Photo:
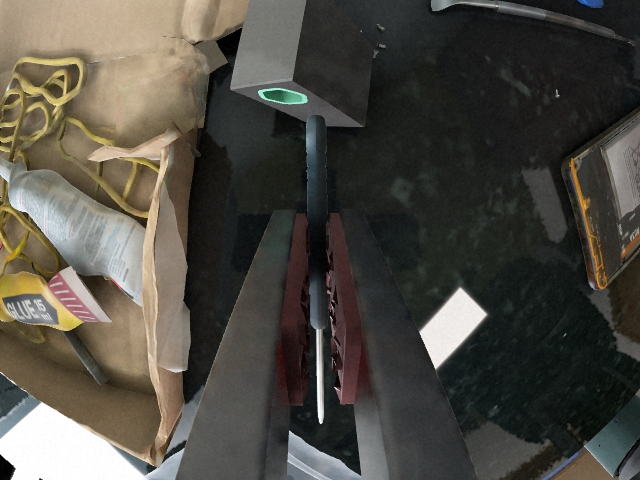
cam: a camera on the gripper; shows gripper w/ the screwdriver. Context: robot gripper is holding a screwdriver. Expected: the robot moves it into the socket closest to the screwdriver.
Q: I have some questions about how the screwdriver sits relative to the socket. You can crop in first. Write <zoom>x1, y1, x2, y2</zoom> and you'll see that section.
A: <zoom>170, 30, 390, 250</zoom>
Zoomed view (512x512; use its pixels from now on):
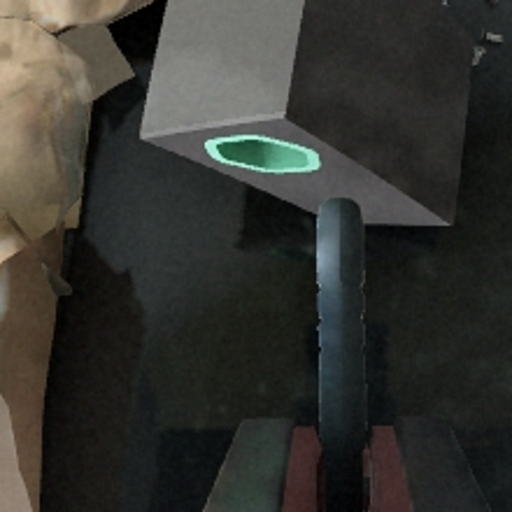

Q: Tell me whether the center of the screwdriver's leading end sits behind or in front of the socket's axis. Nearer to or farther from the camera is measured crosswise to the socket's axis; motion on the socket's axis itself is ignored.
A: In front
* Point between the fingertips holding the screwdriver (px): [344, 499]
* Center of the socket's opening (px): [262, 155]
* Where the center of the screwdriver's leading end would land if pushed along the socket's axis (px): [346, 154]
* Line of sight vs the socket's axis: 73 degrees
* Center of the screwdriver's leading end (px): [339, 201]

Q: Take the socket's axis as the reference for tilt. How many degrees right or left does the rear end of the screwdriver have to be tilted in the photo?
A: 8° left.

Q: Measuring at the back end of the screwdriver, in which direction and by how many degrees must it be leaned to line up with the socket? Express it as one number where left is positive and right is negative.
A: +8°
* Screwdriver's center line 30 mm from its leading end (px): [343, 491]
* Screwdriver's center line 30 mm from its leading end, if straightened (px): [303, 487]
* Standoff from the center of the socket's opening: 5 mm

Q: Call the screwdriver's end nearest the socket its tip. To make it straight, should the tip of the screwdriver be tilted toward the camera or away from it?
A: The tip should be tilted 3° toward the camera.

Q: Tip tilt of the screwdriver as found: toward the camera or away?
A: As found, the tip is tilted 3° away from the camera.
